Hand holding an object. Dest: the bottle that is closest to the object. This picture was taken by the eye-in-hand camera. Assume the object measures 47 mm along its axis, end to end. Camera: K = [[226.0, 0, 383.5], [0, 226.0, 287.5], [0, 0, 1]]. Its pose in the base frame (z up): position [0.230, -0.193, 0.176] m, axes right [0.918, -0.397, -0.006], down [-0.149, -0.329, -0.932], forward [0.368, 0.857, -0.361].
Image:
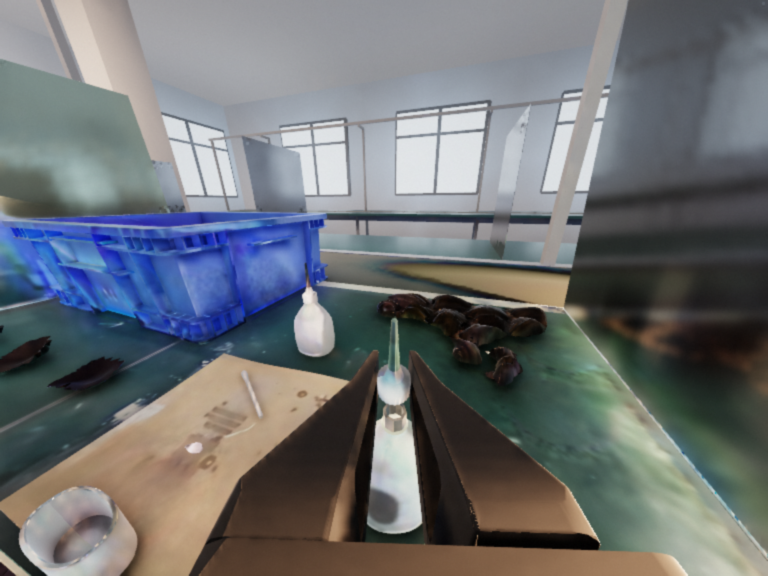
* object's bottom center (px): (393, 388)
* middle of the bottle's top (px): (394, 410)
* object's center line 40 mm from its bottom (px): (394, 332)
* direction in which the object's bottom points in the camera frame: [0.02, 0.80, 0.60]
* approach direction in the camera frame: [0.01, 0.93, 0.36]
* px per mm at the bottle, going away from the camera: 1.7
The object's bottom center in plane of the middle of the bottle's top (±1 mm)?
no
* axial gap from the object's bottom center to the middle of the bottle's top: 16 mm
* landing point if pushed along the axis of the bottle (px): (393, 413)
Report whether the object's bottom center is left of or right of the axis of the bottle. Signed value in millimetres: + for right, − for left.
-1
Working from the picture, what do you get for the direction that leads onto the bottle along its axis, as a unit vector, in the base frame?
[0.00, 0.00, -1.00]
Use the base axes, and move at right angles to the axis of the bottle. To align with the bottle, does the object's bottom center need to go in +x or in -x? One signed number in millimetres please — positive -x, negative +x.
-1
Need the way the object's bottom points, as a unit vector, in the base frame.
[0.12, 0.24, -0.96]
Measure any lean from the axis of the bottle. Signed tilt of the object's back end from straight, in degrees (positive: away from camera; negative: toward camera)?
-15.5°
